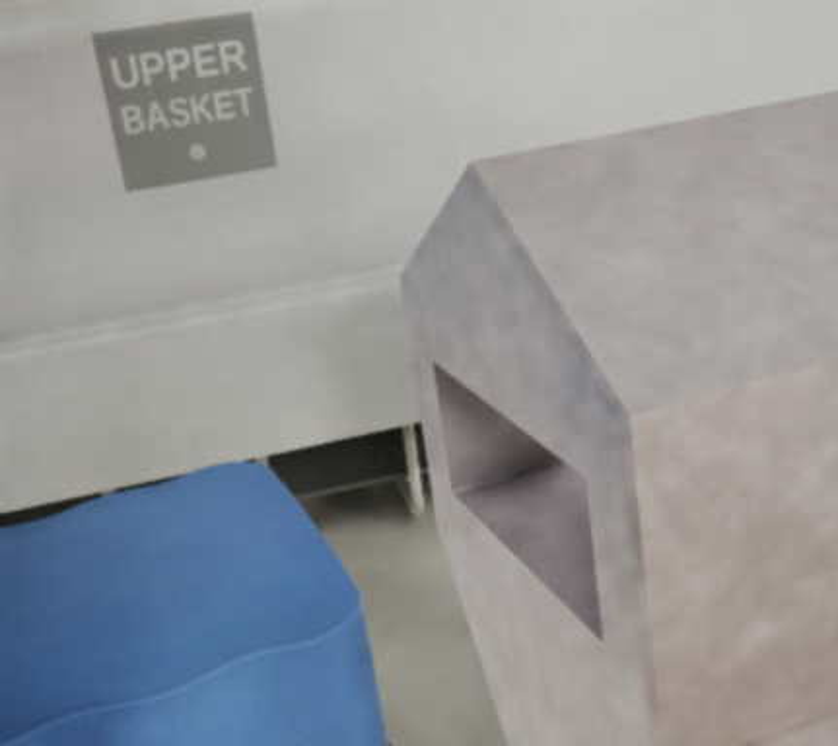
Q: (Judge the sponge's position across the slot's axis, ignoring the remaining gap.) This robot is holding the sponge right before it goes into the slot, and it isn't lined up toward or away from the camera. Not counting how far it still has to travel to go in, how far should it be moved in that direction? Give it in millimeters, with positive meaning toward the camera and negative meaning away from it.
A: -17.8 mm

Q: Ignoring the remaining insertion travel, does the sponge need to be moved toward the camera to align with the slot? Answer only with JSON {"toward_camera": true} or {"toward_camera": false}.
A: {"toward_camera": false}

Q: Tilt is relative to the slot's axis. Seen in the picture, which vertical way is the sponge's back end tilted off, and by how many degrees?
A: Down, 2°

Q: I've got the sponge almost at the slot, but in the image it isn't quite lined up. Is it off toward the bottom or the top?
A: bottom
